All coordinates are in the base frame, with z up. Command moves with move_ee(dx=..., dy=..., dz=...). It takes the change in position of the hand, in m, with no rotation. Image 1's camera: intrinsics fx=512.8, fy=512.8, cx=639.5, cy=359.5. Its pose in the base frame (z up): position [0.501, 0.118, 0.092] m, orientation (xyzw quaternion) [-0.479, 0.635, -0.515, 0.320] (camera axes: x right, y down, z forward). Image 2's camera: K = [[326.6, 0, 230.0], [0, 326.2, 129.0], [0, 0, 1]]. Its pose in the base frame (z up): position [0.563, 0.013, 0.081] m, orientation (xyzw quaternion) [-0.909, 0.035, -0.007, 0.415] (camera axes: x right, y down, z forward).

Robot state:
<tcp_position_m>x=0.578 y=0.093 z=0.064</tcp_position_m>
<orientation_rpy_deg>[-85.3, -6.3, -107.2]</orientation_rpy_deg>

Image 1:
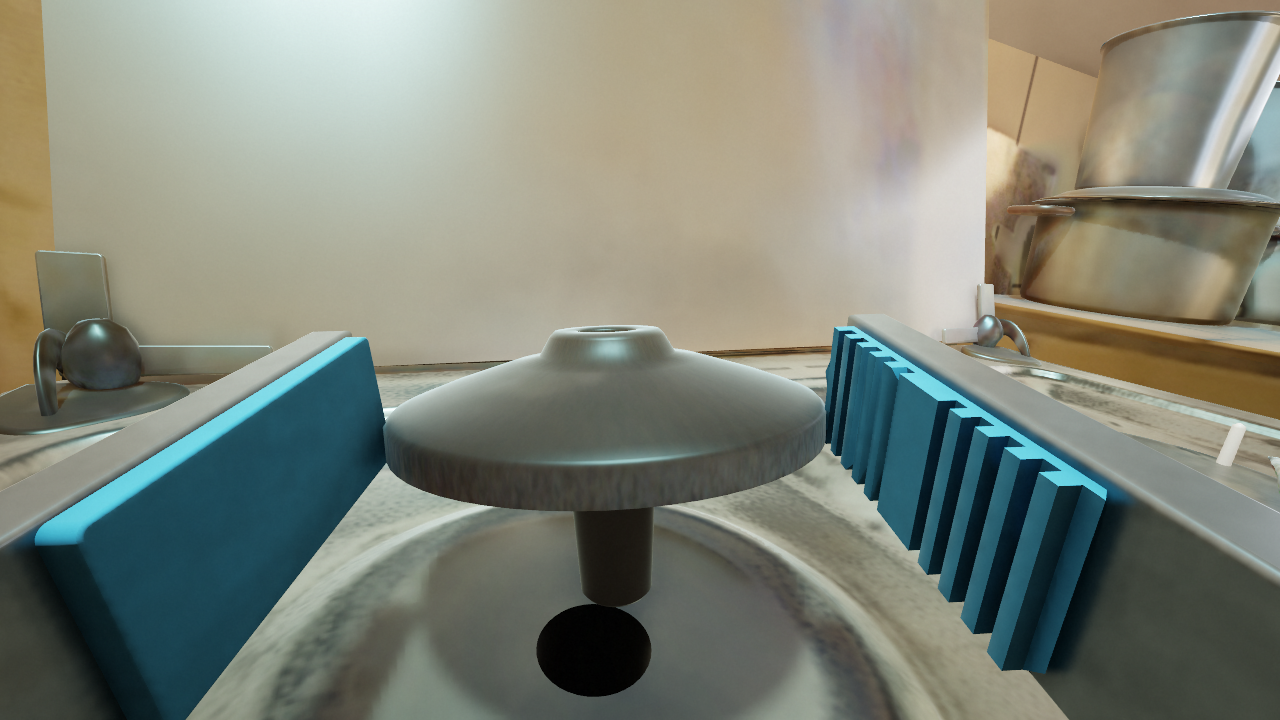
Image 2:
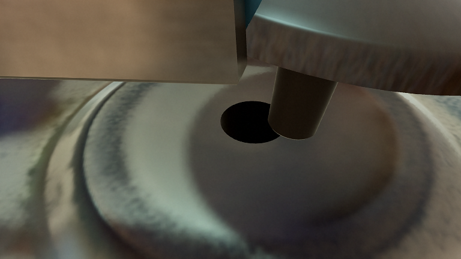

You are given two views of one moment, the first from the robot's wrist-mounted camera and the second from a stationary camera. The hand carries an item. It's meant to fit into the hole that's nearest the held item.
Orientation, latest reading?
[-85.3, -6.3, -107.2]

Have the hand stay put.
move_ee(dx=0.000, dy=0.000, dz=0.000)

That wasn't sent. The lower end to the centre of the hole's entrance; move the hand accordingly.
move_ee(dx=-0.010, dy=0.007, dz=-0.003)
